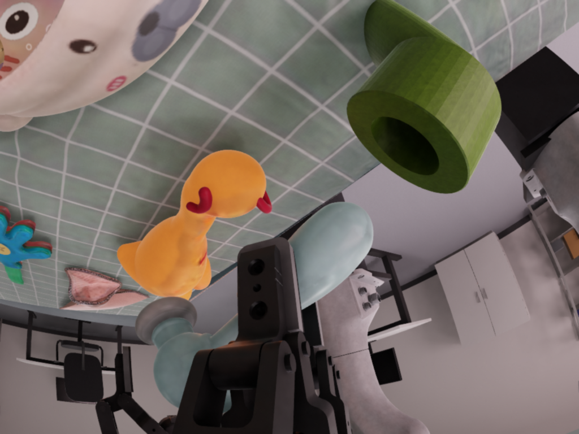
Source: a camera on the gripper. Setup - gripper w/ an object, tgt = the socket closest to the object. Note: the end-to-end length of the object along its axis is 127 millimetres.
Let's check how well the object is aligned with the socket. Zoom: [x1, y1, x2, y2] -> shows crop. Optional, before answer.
[140, 70, 490, 420]
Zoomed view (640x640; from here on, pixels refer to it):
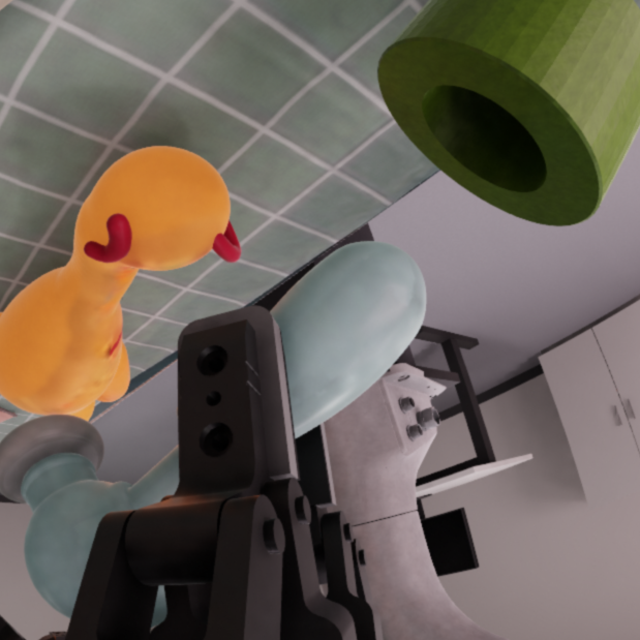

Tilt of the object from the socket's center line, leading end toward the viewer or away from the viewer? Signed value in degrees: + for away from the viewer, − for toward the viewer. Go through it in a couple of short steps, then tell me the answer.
If it were straight, the object would be seen about 78° from end-on
It's seen about 67° from end-on
Its rear end leans 78 - 67 = 11° toward the viewer, so its leading end points away from the viewer
Final answer: 11

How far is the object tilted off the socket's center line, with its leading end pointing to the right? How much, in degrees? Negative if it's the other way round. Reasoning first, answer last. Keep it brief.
Leading end at [408, 260]
50 mm back along its center line: [266, 399]
If it were straight, that would be at [286, 414]
The difference has a component of 24.3 px to the left
At about 4.06 px/mm, that's 24.3 / 4.06 = 6.0 mm
Its rear end leans asin(6.0 / 50) = 7° that way, so its leading end points to the right
Final answer: 7

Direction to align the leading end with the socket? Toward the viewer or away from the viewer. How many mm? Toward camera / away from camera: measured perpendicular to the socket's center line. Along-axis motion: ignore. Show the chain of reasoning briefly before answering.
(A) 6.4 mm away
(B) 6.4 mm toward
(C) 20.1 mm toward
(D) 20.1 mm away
Leading end at [408, 260], socket at [482, 141]
Gap along the axis ≈ 29.5 mm
Pushed straight in, it lands at [470, 174]
Its miss has a component of 33.9 px away from the viewer
Scale that way ≈ 1.69 px/mm
Offset = 33.9 / 1.69 = 20.1 mm
Final answer: C

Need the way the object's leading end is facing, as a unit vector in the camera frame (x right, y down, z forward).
[0.72, -0.66, 0.19]

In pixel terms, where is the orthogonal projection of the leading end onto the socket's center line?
[412, 239]
